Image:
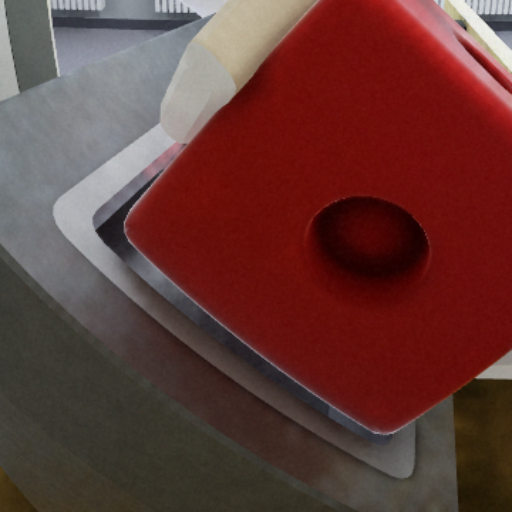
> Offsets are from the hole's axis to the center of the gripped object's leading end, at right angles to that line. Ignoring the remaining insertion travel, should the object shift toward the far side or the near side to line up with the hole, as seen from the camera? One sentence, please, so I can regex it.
It should shift toward the far side.
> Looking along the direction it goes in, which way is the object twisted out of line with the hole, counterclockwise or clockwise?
It's twisted 2° clockwise out of line.
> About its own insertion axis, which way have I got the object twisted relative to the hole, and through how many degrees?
Clockwise, through 2 degrees.
